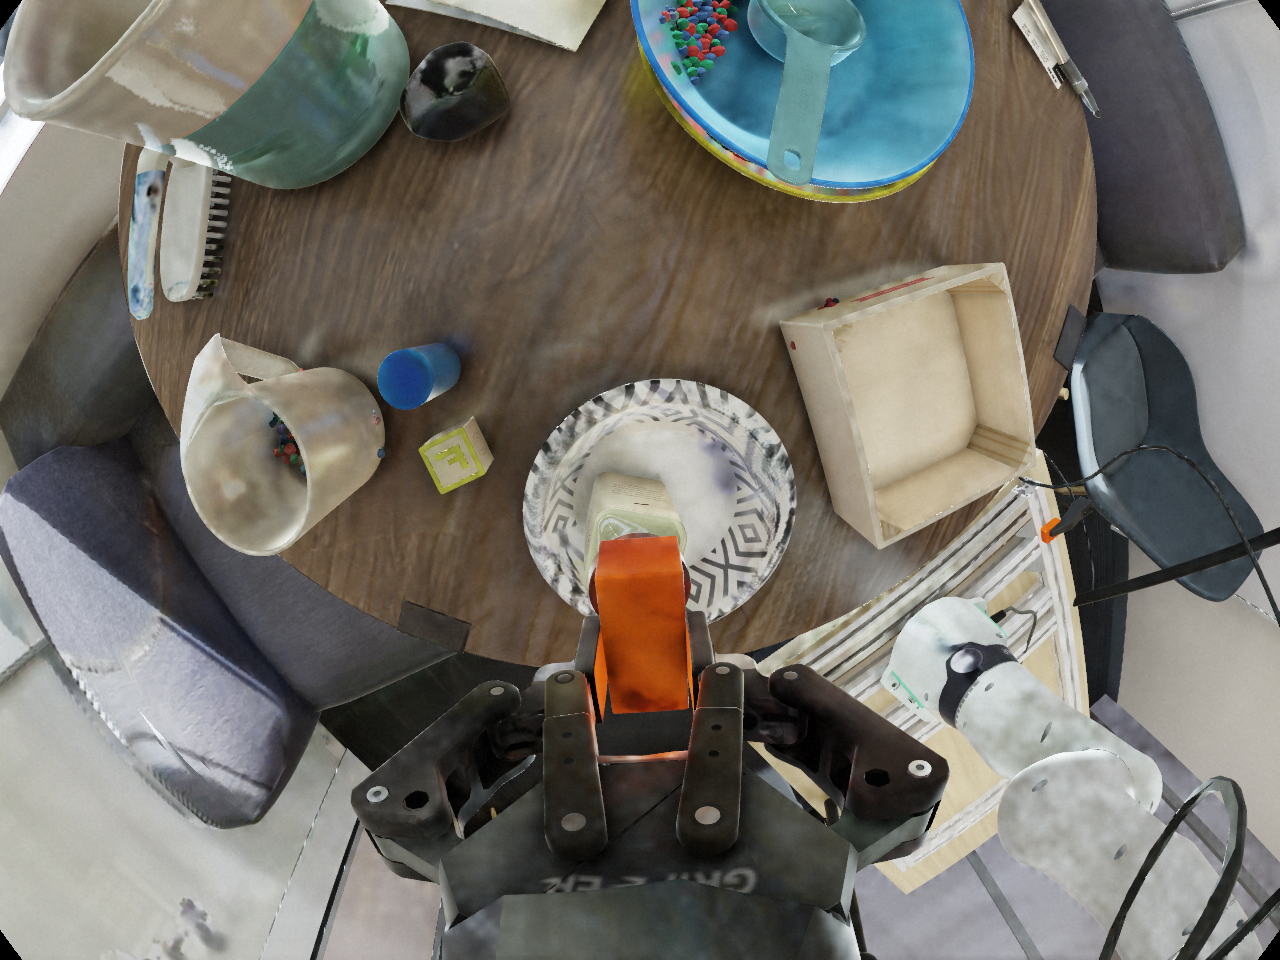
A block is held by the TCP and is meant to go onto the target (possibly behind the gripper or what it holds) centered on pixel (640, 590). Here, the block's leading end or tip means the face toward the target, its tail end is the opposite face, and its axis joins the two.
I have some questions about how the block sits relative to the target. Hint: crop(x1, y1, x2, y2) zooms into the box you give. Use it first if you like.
crop(510, 450, 750, 690)
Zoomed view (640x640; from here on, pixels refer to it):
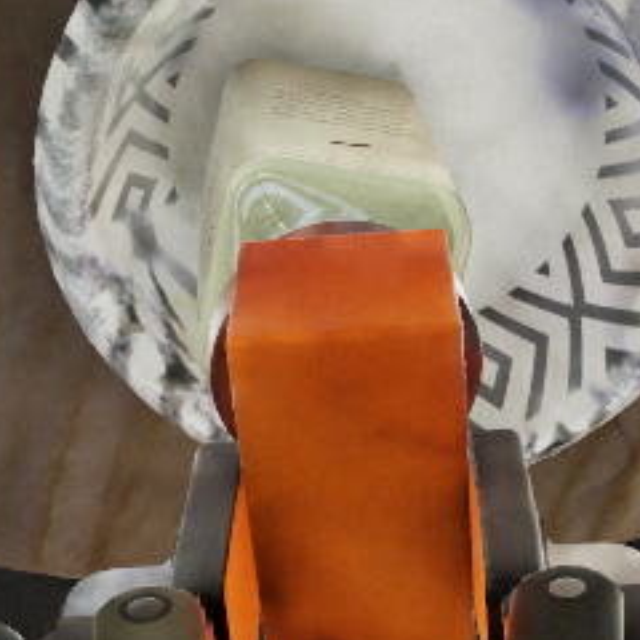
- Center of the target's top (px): (348, 375)
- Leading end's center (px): (357, 416)
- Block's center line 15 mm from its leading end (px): (359, 473)
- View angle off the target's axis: 29 degrees
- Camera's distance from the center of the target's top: 22.8 cm
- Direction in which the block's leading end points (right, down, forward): [-0.01, -0.31, 0.95]
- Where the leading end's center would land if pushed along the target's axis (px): (345, 357)
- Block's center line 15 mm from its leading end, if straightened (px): (368, 471)

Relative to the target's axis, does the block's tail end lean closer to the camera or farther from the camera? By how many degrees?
0 degrees

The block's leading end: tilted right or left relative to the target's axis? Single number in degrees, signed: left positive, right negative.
-5

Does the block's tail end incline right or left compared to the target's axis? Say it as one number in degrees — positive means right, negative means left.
-5

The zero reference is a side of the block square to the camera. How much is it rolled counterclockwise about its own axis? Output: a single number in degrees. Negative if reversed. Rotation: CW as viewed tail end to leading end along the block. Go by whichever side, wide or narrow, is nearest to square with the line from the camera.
3

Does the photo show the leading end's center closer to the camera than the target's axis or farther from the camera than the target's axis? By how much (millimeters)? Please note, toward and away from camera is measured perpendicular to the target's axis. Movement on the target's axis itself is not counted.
3.2 mm closer

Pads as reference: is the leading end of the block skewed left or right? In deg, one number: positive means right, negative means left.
-1
